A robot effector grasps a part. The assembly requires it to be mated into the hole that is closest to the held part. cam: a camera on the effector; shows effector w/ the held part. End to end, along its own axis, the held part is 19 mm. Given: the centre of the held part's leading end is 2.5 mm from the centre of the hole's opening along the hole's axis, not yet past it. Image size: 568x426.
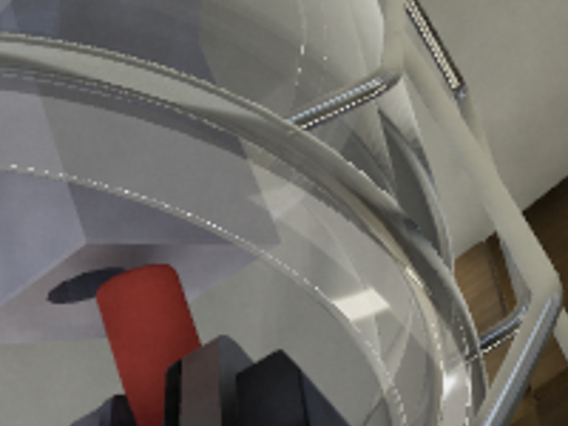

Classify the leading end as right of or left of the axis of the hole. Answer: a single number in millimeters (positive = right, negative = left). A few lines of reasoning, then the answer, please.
Leading end at (134, 279), hole at (88, 286)
Gap along the axis ≈ 2.5 mm
Pushed straight in, it lands at (127, 258)
Its miss has a component of 45.6 px right
Scale that way ≈ 8.87 px/mm
Offset = 45.6 / 8.87 = 5.1 mm
Answer: +5.1

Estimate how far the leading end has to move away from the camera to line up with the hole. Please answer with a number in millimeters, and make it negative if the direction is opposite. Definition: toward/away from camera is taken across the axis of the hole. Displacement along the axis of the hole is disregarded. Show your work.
Leading end at (134, 279), hole at (88, 286)
Gap along the axis ≈ 2.5 mm
Pushed straight in, it lands at (127, 258)
Its miss has a component of 14.1 px closer to the camera
Scale that way ≈ 2.74 px/mm
Offset = 14.1 / 2.74 = 5.1 mm
Answer: +5.1

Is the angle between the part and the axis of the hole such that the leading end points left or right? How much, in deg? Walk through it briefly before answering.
Leading end at (134, 279)
10 mm back along its center line: (163, 363)
If it were straight, that would be at (163, 363)
The difference has a component of 0.1 px left
At about 9.44 px/mm, that's 0.1 / 9.44 = 0.0 mm
Its back end leans asin(0.0 / 10) = 0° that way
Answer: 0°
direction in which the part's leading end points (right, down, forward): [-0.30, -0.83, 0.48]
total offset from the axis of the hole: 7.3 mm
